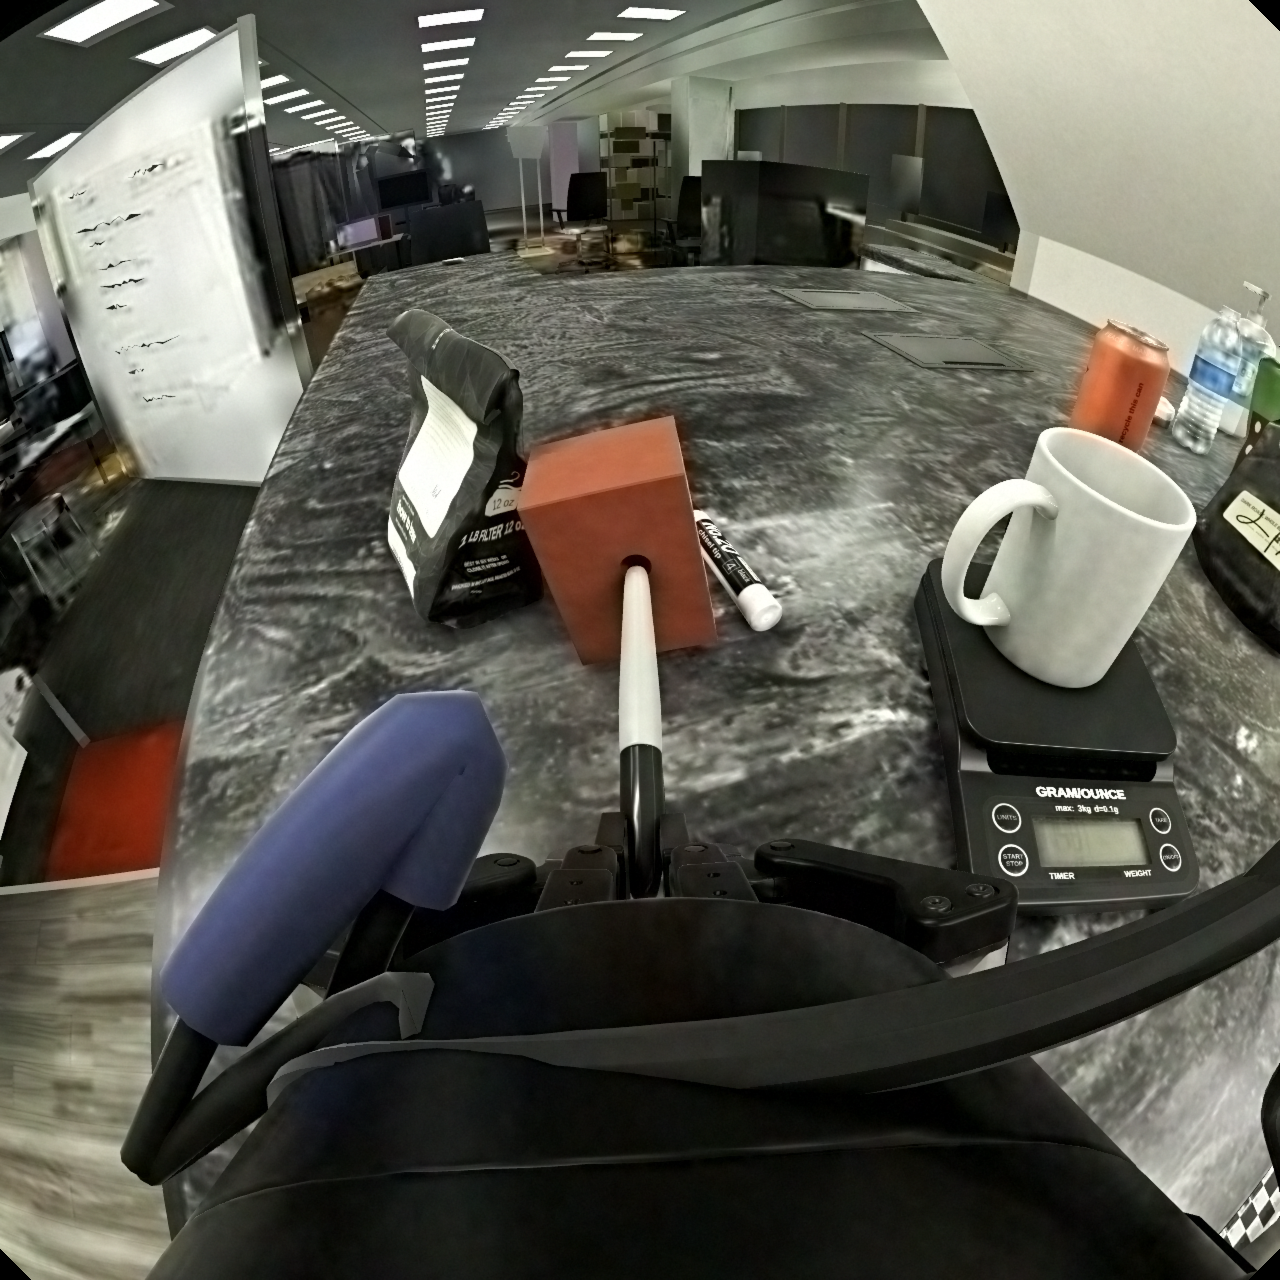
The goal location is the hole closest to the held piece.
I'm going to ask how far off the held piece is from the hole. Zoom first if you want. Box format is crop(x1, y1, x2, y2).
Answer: crop(570, 540, 680, 650)
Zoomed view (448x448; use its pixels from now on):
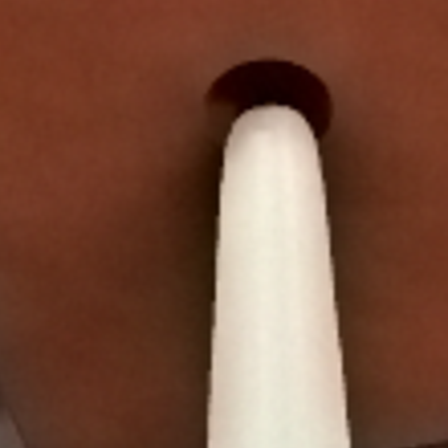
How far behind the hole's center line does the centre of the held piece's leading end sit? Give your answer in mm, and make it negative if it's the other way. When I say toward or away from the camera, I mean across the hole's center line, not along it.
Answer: 0
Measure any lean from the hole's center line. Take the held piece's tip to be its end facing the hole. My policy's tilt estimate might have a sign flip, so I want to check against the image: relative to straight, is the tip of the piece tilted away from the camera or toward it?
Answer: The tip is tilted toward the camera.
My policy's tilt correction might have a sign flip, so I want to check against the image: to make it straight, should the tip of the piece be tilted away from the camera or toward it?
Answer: The tip should be tilted away from the camera.
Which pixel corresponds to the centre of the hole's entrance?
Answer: (267, 111)
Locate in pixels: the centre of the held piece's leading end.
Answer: (270, 124)
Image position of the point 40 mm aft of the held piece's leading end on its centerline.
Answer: (277, 420)
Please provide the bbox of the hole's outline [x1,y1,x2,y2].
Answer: [202, 59, 332, 161]
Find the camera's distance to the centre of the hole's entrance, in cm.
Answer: 25.4 cm
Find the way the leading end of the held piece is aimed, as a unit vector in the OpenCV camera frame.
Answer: [-0.02, -0.75, 0.66]
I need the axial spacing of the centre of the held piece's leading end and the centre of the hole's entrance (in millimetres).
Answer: 2 mm
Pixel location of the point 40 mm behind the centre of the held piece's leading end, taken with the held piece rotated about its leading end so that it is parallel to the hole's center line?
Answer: (282, 400)
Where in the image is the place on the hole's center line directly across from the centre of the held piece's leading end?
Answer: (268, 121)
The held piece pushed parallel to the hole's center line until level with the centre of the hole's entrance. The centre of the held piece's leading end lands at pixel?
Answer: (270, 113)
